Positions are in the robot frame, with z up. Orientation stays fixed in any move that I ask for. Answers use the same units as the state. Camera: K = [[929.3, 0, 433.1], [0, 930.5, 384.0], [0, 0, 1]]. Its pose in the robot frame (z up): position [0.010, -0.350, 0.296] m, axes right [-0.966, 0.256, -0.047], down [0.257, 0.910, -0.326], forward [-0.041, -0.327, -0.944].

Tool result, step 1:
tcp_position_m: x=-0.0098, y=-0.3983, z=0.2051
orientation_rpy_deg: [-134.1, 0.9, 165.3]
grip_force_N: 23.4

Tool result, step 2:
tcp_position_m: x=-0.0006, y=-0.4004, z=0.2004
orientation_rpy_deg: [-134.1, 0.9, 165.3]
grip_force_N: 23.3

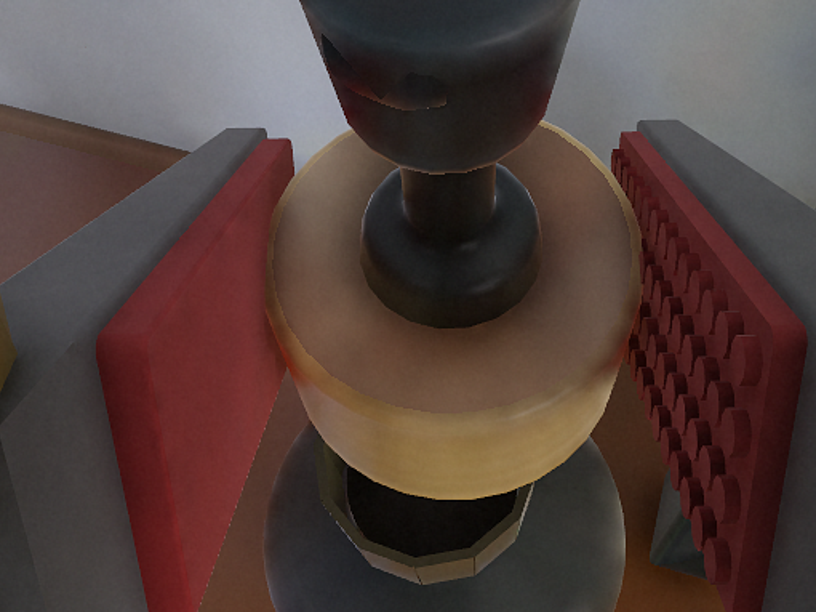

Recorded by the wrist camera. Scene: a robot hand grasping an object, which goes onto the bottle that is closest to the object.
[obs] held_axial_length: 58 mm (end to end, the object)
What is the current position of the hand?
x=-0.0006, y=-0.4004, z=0.2004

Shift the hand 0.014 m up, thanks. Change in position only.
x=0.0000, y=0.0000, z=0.0140

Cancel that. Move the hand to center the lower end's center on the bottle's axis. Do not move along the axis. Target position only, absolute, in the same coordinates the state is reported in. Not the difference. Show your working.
Now at x=-0.0006, y=-0.4004, z=0.2004
Move by x=0.0062, y=0.0045, z=0.0000
x: -0.0006 + 0.0062 = 0.0056
y: -0.4004 + 0.0045 = -0.3959
z: 0.2004 + 0.0000 = 0.2004
Answer: x=0.0056, y=-0.3959, z=0.2004
